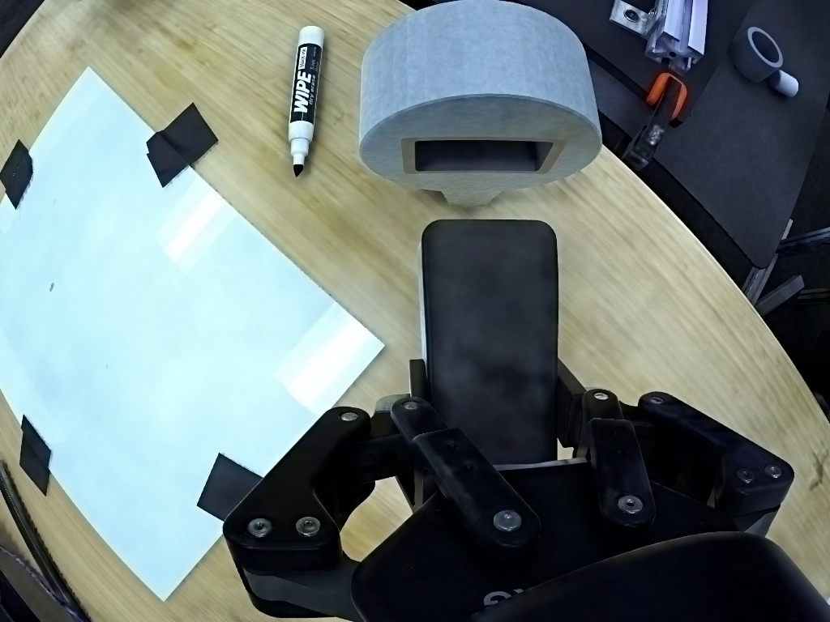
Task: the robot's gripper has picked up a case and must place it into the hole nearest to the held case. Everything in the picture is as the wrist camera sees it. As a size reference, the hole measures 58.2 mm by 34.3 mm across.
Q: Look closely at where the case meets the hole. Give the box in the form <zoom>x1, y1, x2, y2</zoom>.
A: <zoom>240, 70, 720, 550</zoom>
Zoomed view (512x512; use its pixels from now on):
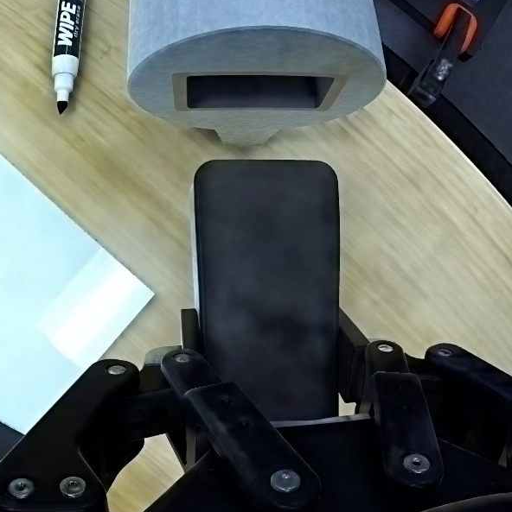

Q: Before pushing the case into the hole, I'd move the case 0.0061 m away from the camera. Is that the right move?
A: No. Roll the case 3° counterclockwise, as seen from its rear end. Then make that move, and slide it straight in.

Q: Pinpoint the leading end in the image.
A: (260, 166)

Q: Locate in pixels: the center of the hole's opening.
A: (257, 92)

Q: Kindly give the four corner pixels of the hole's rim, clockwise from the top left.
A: (183, 76), (338, 77), (317, 108), (187, 108)

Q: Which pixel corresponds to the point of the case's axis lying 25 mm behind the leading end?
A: (263, 232)

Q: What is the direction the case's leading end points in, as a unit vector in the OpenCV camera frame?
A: [-0.01, -1.00, 0.07]

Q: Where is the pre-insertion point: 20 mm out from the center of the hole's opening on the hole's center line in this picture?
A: (260, 139)

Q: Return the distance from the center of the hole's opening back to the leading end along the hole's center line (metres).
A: 0.0327

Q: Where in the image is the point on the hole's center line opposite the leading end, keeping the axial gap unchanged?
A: (262, 170)

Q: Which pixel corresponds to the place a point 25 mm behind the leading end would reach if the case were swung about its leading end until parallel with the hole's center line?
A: (263, 232)

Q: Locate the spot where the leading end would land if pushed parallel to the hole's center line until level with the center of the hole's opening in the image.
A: (256, 86)

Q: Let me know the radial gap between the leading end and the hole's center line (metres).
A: 0.0061
